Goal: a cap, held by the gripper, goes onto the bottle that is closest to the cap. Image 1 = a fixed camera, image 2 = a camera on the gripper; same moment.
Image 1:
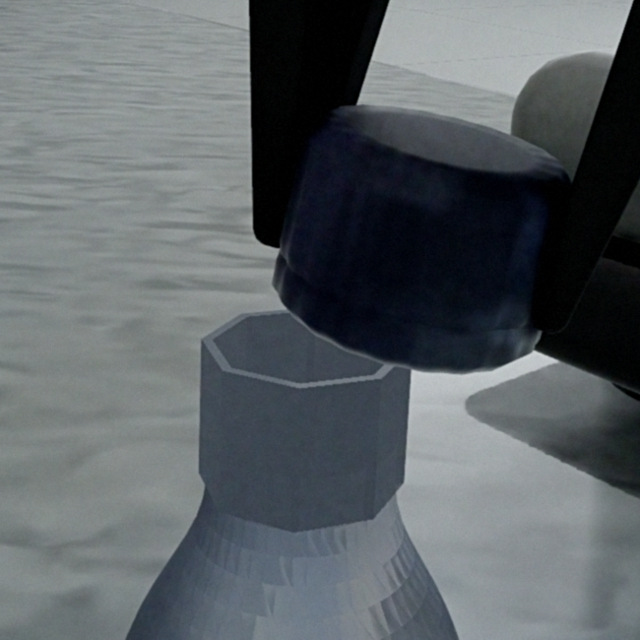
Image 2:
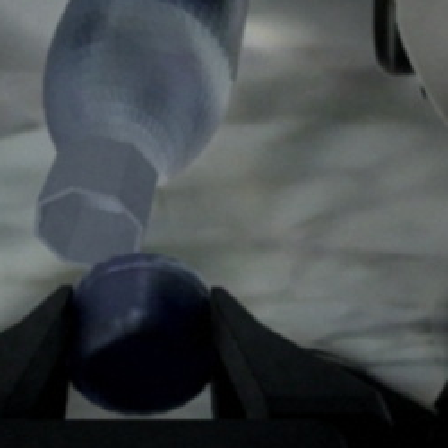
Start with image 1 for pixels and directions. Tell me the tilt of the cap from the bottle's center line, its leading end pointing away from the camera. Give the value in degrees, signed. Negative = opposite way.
1

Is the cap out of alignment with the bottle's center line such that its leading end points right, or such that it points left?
left

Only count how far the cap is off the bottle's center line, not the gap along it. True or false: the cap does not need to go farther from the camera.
False

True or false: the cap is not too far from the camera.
True
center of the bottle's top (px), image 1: [307, 344]
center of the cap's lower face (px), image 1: [402, 318]
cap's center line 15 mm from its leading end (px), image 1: [428, 208]
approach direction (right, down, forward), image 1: [-0.06, 0.97, 0.24]
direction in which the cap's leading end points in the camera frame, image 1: [-0.22, 0.94, 0.25]
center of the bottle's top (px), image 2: [88, 230]
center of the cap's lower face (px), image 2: [142, 296]
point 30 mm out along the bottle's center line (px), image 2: [56, 324]
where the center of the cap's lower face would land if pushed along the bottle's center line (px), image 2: [149, 267]
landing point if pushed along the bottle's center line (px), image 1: [398, 390]
